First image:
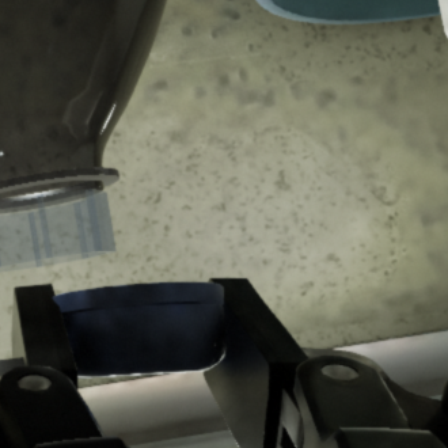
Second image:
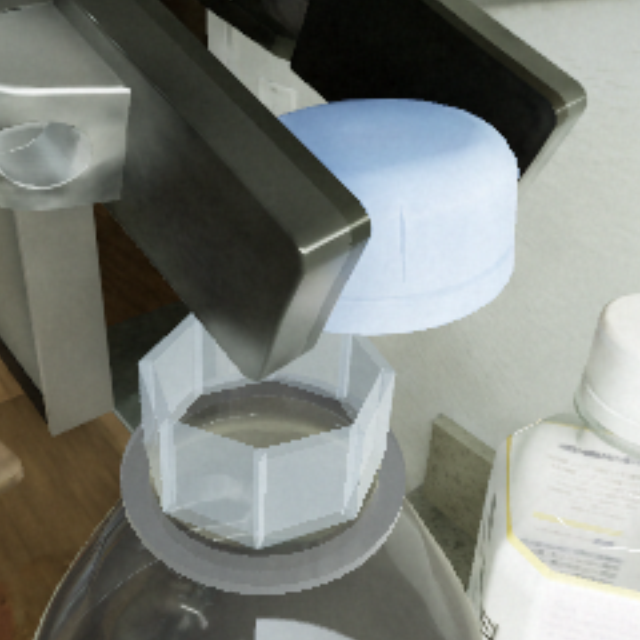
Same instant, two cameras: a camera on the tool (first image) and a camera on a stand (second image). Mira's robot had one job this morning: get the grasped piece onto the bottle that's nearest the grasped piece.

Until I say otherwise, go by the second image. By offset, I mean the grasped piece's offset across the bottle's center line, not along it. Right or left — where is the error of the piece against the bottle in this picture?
Right
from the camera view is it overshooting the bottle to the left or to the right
to the right
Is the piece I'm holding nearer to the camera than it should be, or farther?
It's farther than it should be.
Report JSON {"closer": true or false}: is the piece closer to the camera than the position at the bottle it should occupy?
{"closer": false}
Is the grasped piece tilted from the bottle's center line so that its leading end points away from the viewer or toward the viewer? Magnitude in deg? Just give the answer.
1° away
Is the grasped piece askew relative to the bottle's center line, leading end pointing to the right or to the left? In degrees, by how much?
7° right
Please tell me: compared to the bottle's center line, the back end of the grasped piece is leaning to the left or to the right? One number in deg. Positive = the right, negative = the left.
-7
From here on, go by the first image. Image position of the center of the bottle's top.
(44, 263)
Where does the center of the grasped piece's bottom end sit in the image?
(133, 293)
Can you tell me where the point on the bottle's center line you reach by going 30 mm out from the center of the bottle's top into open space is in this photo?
(68, 422)
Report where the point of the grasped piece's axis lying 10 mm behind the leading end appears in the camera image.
(137, 346)
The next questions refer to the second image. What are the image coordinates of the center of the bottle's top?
(269, 366)
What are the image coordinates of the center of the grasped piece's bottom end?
(370, 255)
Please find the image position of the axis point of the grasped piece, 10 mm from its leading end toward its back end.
(367, 175)
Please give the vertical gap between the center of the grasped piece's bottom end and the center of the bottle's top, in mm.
7.9
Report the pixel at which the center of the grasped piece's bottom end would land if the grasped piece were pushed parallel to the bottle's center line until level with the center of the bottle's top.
(365, 313)
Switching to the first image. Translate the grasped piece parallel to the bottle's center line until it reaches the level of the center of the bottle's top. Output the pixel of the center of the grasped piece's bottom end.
(126, 251)
